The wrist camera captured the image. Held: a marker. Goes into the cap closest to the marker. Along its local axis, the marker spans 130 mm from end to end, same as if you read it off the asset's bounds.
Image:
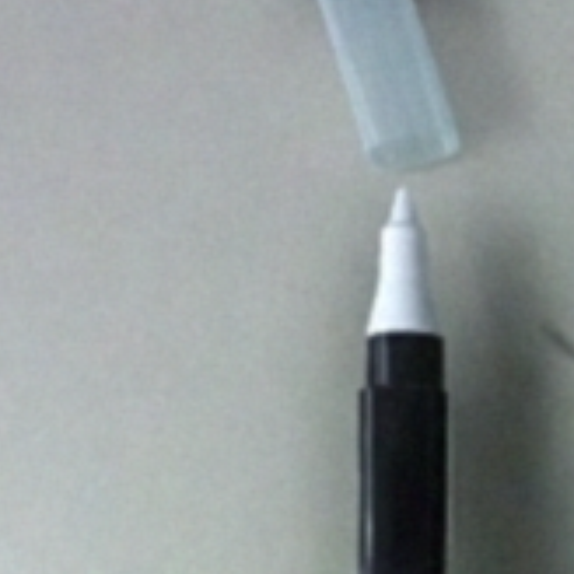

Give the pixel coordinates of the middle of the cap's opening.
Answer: (415, 151)
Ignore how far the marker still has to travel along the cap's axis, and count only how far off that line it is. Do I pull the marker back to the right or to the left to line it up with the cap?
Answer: right
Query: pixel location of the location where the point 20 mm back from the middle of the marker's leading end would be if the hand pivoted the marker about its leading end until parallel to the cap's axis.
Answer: (450, 357)
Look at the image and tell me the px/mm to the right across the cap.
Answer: 8.8
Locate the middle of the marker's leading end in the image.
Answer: (403, 187)
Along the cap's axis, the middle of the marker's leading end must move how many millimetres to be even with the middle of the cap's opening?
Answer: 5.6 mm
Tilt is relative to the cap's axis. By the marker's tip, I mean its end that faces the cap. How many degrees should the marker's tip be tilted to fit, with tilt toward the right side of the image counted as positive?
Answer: -13.6°
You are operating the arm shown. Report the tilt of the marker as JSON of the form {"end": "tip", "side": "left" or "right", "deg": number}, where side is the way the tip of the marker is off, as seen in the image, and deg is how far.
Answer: {"end": "tip", "side": "right", "deg": 13.6}
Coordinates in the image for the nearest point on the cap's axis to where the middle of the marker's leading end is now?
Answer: (427, 194)
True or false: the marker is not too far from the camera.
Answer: True
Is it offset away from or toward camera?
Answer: Toward
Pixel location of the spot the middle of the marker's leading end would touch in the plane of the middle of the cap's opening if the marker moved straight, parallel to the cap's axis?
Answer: (390, 142)
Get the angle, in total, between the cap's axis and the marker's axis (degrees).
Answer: 13.6
